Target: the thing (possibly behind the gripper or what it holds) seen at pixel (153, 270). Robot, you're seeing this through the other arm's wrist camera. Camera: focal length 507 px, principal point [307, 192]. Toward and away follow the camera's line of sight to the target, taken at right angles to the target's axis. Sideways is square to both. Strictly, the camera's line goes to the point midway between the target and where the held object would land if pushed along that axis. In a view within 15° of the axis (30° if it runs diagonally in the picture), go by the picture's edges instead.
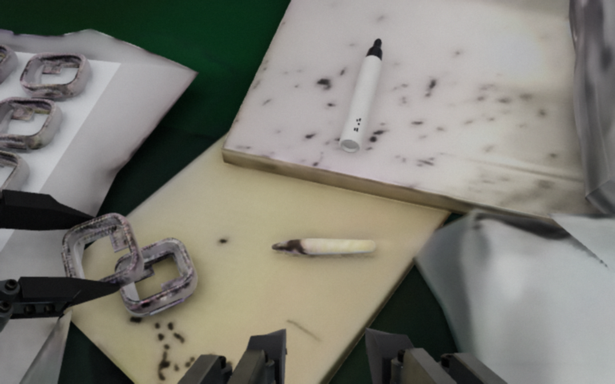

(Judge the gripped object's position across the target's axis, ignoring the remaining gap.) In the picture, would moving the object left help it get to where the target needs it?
No

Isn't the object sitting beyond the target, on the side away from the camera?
Yes

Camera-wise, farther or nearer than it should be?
Farther
